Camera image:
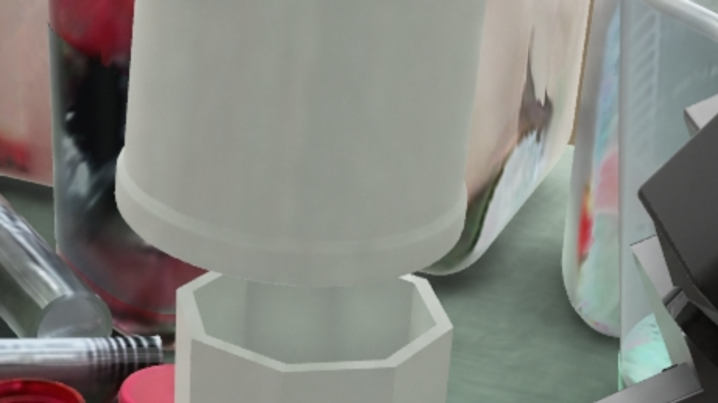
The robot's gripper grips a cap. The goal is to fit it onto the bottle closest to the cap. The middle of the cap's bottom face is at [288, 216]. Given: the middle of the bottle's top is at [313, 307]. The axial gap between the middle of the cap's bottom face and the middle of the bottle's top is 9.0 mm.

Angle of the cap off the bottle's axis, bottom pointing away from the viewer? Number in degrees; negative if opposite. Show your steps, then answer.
Bottom at [288, 216]
10 mm back along its center line: [298, 112]
If it were straight, that would be at [293, 111]
The difference has a component of 0.9 px toward the viewer
At about 4.09 px/mm, that's 0.9 / 4.09 = 0.2 mm
Its rear end leans asin(0.2 / 10) = 1° that way, so its bottom points away from the viewer
=> 1

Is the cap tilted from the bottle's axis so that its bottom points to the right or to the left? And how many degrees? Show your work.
Bottom at [288, 216]
10 mm back along its center line: [298, 112]
If it were straight, that would be at [293, 111]
The difference has a component of 5.1 px to the right
At about 11.51 px/mm, that's 5.1 / 11.51 = 0.4 mm
Its rear end leans asin(0.4 / 10) = 2° that way, so its bottom points to the left
=> 2° left

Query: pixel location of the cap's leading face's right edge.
[461, 233]

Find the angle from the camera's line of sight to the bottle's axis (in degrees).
64

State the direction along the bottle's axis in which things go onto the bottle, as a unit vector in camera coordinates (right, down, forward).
[-0.03, 0.86, 0.51]

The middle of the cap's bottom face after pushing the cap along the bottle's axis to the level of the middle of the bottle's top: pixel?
[283, 306]
